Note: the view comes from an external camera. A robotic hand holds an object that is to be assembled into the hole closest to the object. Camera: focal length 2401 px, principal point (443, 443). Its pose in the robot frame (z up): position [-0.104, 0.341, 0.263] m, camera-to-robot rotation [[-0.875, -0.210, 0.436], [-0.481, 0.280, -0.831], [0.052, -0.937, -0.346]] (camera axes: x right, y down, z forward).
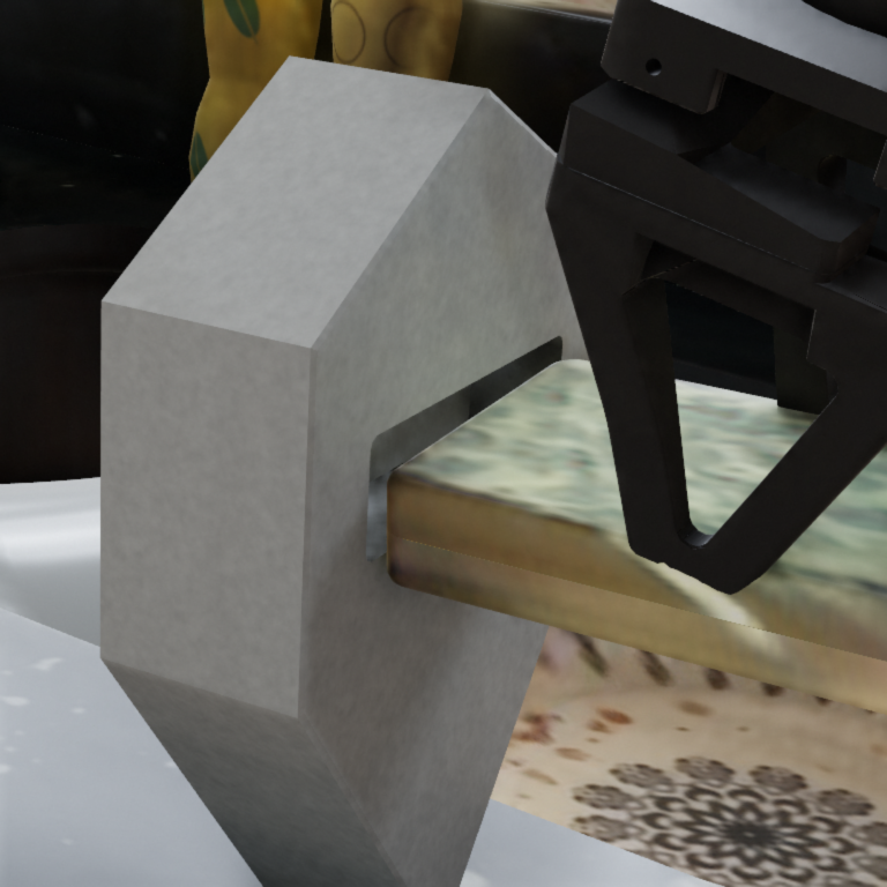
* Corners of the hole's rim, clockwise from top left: (371, 438), (563, 333), (555, 445), (365, 565)
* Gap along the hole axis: 0.8 mm
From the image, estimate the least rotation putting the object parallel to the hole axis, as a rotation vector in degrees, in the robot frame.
[0, -1, 1]
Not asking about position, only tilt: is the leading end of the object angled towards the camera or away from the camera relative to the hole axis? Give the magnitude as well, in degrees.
Away, 0.9°
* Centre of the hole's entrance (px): (470, 442)
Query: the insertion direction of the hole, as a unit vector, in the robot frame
[1.00, 0.00, 0.00]
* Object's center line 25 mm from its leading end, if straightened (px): (594, 490)
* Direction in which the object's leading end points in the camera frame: [-0.87, -0.20, 0.45]
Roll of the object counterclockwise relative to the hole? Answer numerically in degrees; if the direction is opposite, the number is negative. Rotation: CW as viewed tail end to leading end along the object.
3.5
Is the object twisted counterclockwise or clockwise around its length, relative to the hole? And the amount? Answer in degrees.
Counterclockwise, 3.5°
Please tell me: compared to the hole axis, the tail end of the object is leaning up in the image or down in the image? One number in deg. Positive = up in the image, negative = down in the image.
0.4
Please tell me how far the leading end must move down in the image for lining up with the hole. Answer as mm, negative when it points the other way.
-3.3
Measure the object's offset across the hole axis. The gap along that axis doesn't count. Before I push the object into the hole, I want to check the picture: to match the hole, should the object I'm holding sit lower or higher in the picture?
higher
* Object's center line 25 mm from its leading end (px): (593, 489)
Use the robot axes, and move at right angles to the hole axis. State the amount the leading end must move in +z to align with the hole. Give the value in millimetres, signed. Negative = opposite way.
3.7
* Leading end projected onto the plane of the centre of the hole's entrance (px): (469, 460)
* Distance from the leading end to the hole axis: 3.7 mm
